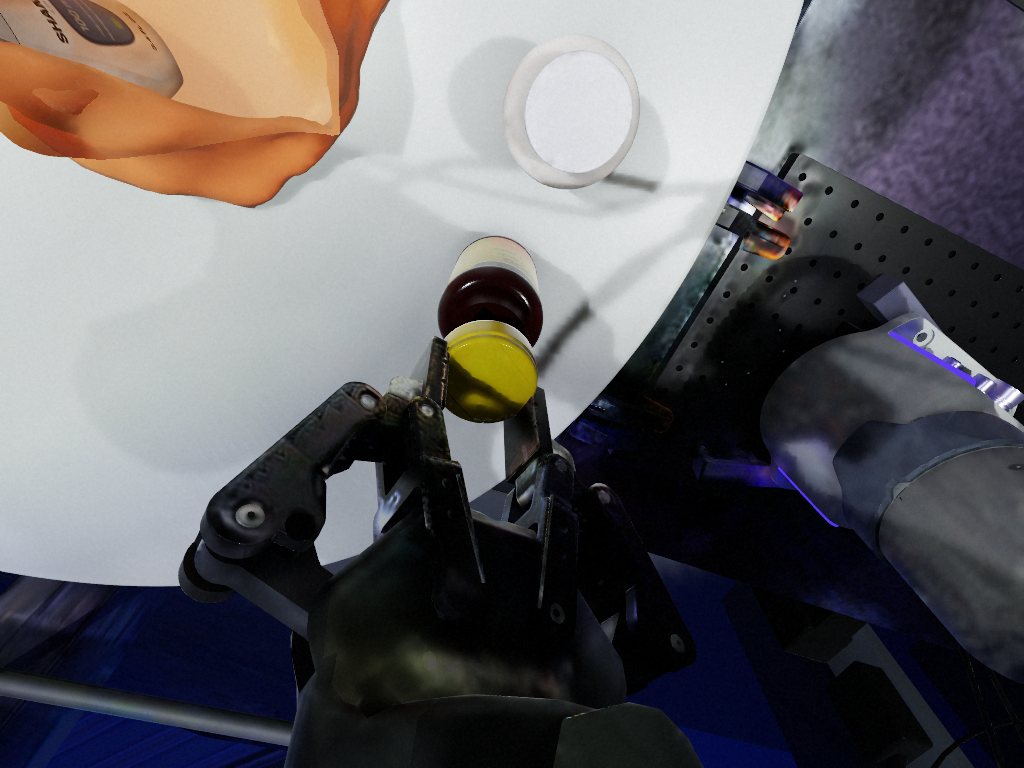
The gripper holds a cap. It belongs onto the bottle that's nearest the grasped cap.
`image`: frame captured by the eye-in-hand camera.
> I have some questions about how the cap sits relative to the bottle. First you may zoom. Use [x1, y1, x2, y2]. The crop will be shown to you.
[390, 230, 580, 420]
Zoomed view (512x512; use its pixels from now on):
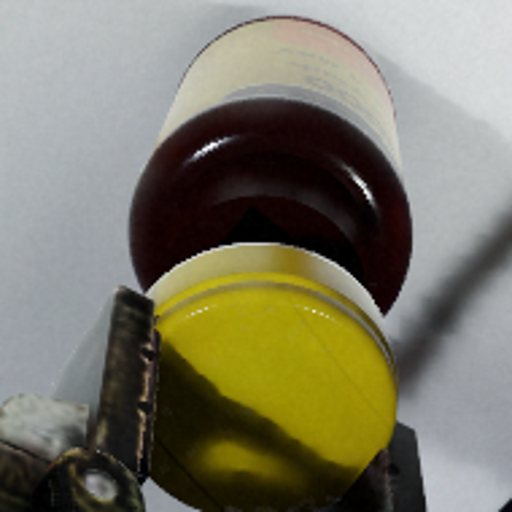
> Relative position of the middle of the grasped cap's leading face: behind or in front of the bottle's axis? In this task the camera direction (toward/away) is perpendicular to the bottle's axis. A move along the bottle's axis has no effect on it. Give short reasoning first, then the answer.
Leading end at (257, 360), bottle at (263, 295)
Gap along the axis ≈ 12.9 mm
Pushed straight on, it lands at (262, 327)
Its miss has a component of 31.9 px away from the viewer
Scale that way ≈ 5.81 px/mm
Offset = 31.9 / 5.81 = 5.5 mm
Final answer: behind
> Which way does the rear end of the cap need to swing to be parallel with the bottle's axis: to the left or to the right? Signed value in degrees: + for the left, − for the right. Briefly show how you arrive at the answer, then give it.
Leading end at (257, 360)
10 mm back along its center line: (258, 397)
If it were straight, that would be at (254, 389)
The difference has a component of 5.5 px to the right
At about 6.91 px/mm, that's 5.5 / 6.91 = 0.8 mm
Its rear end leans asin(0.8 / 10) = 5° that way, so its leading end points to the left
Final answer: 5
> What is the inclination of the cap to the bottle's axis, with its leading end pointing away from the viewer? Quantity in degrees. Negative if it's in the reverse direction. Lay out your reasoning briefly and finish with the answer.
Leading end at (257, 360)
10 mm back along its center line: (258, 397)
If it were straight, that would be at (254, 389)
The difference has a component of 7.2 px away from the viewer
At about 6.18 px/mm, that's 7.2 / 6.18 = 1.2 mm
Its rear end leans asin(1.2 / 10) = 7° that way, so its leading end points toward the viewer
Final answer: -7
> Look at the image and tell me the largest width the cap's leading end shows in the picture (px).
264
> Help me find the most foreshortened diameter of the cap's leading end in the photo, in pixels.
224
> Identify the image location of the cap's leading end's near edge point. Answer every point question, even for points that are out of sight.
(273, 243)
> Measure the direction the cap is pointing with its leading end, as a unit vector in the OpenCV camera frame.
[-0.06, -0.56, 0.83]
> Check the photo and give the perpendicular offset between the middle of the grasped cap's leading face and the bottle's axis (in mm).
5.5
